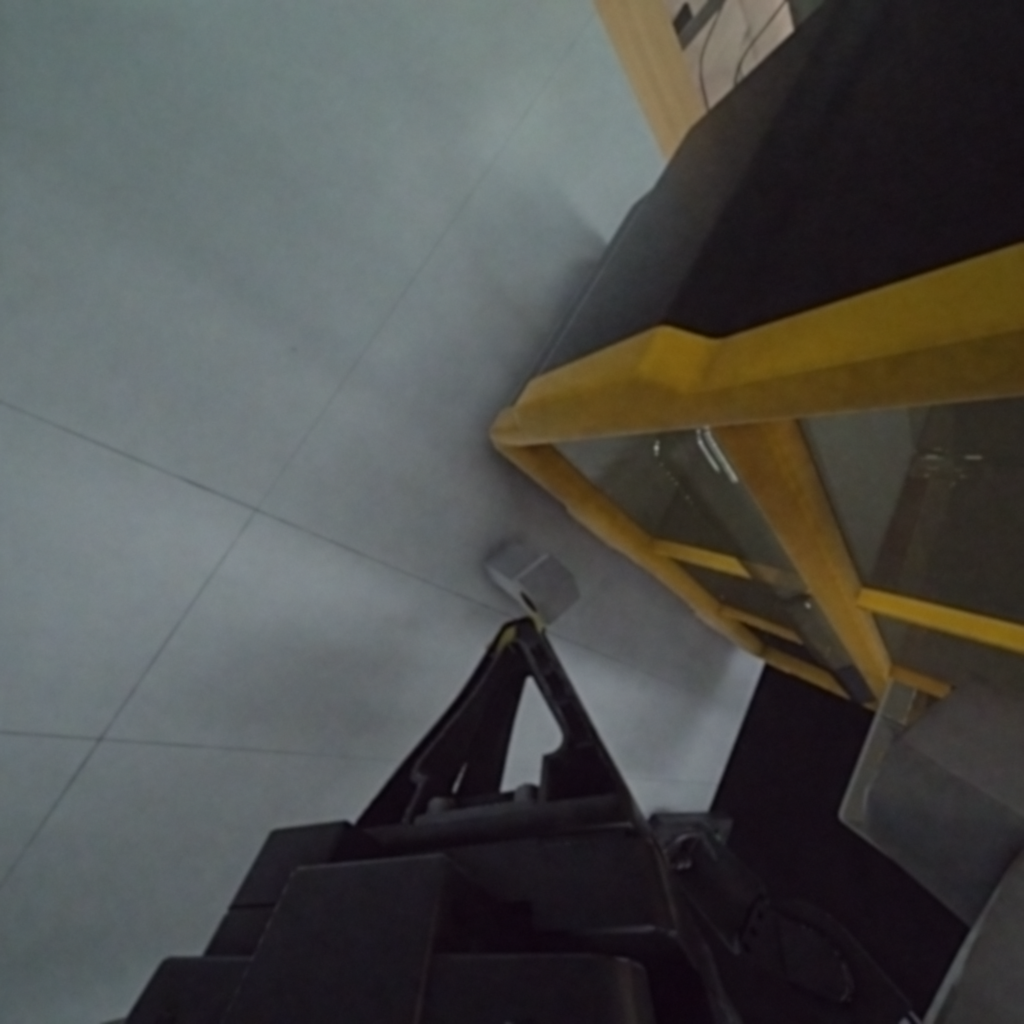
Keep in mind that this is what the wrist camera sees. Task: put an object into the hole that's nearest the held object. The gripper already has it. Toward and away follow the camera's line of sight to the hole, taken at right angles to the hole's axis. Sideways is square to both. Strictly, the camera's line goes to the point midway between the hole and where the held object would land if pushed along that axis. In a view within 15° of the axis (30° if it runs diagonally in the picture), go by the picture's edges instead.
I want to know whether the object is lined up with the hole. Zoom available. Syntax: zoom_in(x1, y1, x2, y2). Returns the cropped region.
zoom_in(500, 590, 600, 690)
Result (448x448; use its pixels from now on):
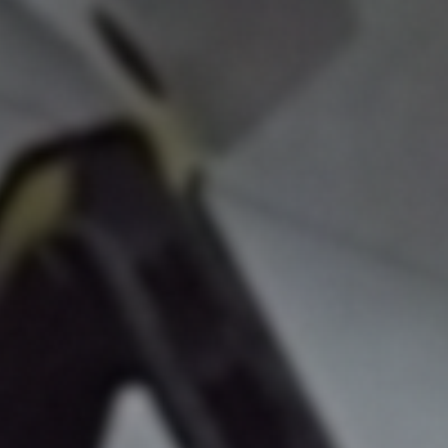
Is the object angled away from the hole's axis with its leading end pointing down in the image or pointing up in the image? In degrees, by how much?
0°
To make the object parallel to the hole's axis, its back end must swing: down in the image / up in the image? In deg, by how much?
0°
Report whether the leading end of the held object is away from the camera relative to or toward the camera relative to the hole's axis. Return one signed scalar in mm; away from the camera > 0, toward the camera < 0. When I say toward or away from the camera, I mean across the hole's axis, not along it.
-4.3
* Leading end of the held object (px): [172, 131]
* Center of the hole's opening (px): [126, 55]
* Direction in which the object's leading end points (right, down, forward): [0.77, -0.54, 0.34]
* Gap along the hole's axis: 2.2 mm
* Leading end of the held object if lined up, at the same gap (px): [110, 68]
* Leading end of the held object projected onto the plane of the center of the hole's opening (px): [188, 117]
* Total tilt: 2°
